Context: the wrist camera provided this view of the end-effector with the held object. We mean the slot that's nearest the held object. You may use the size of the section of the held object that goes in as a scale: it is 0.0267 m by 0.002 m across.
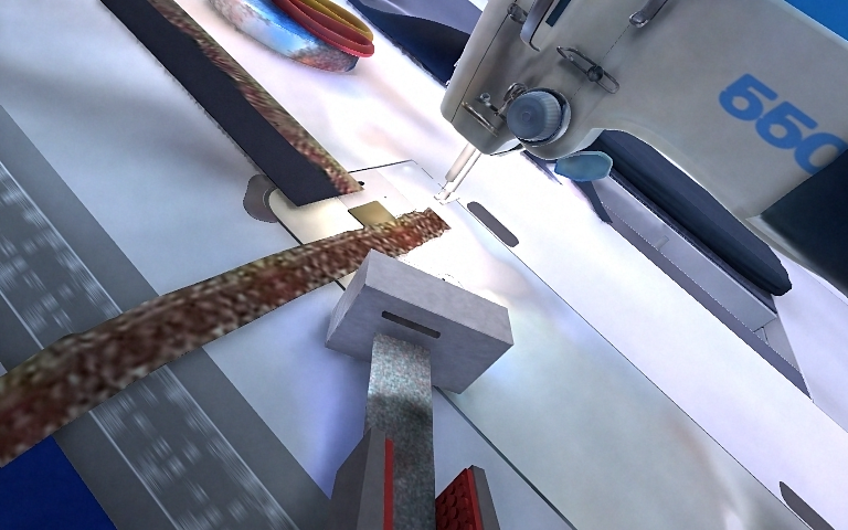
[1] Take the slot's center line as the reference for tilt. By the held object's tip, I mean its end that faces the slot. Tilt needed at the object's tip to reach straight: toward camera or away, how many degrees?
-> Toward, 3°
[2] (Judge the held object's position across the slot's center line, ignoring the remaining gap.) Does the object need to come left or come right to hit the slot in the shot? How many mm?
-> Right, 3.4 mm
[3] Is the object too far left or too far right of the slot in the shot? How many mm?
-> Left, 3.4 mm
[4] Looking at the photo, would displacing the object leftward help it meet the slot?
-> No
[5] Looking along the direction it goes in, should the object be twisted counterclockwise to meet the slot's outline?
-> No.
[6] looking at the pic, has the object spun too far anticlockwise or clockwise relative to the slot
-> anticlockwise
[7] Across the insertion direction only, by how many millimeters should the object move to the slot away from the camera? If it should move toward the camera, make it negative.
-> -5.6 mm
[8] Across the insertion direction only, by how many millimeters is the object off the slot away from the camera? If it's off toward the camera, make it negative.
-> +5.6 mm
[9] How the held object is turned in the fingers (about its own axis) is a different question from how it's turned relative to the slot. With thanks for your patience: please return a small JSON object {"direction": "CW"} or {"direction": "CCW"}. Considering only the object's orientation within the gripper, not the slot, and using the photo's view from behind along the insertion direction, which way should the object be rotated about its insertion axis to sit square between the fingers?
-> {"direction": "CW"}
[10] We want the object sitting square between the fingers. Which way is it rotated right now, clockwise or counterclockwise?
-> Right now it's rotated counterclockwise, by 6°.
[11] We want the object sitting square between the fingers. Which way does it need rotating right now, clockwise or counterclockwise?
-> It needs rotating clockwise, by 6°.
